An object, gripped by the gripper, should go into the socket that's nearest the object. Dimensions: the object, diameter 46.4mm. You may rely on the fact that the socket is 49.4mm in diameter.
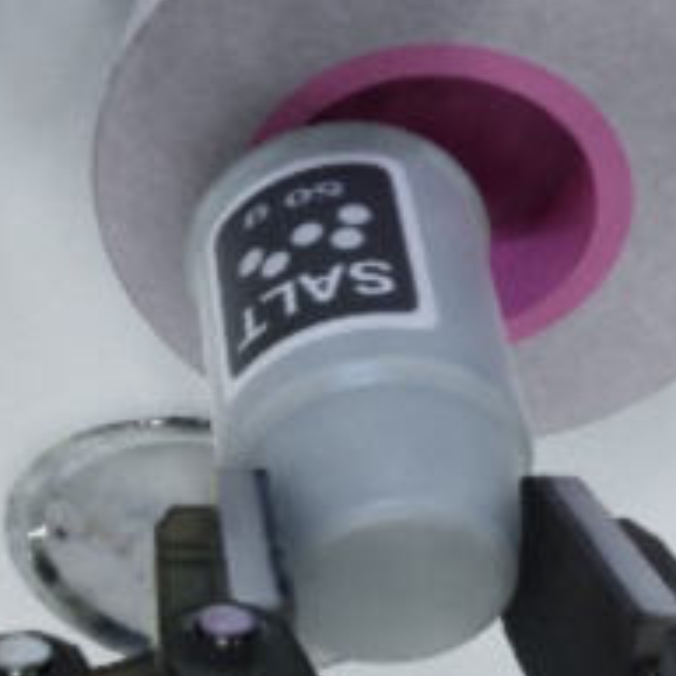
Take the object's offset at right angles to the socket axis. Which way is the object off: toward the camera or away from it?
Away from the camera, 3.6 mm.
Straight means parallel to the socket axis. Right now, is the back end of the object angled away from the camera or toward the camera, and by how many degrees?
Toward the camera, 5 degrees
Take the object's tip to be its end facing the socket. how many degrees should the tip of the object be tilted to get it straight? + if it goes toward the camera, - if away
+5°
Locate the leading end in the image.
x=334, y=250
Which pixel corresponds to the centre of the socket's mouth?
x=427, y=216
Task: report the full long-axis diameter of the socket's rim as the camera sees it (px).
329
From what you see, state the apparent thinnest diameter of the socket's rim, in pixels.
259
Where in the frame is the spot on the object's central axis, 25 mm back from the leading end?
x=352, y=350
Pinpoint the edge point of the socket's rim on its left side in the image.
x=266, y=206
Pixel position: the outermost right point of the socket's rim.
x=594, y=226
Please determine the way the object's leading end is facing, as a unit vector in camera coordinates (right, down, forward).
[0.01, -0.66, 0.75]
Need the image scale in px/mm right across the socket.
6.7
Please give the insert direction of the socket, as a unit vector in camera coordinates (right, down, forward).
[0.18, -0.71, 0.68]
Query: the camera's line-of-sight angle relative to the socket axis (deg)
37
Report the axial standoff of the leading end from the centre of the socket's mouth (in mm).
5.3
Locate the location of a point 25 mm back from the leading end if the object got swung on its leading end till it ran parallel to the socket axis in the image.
x=320, y=360
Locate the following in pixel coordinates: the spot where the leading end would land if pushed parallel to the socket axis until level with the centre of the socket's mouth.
x=337, y=228
